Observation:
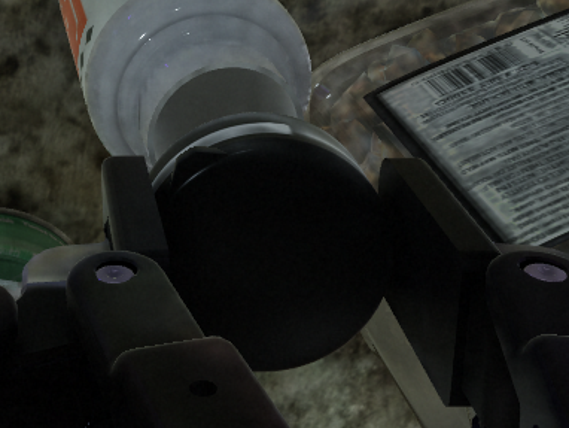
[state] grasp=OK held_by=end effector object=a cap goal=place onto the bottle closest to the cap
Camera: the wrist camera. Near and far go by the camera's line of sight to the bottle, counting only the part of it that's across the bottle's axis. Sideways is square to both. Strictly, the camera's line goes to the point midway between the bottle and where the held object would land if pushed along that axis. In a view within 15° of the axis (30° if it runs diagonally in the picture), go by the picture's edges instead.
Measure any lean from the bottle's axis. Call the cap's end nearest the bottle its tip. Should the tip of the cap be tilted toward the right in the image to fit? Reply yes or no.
no
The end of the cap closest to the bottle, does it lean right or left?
It leans right.
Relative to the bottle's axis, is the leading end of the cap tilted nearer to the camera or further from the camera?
further
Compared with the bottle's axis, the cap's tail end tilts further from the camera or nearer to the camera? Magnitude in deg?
nearer, 8°
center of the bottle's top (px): (226, 135)
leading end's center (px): (252, 223)
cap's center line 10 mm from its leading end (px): (262, 250)
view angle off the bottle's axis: 30°
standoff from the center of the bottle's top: 31.1 mm
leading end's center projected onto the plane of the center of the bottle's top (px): (210, 139)
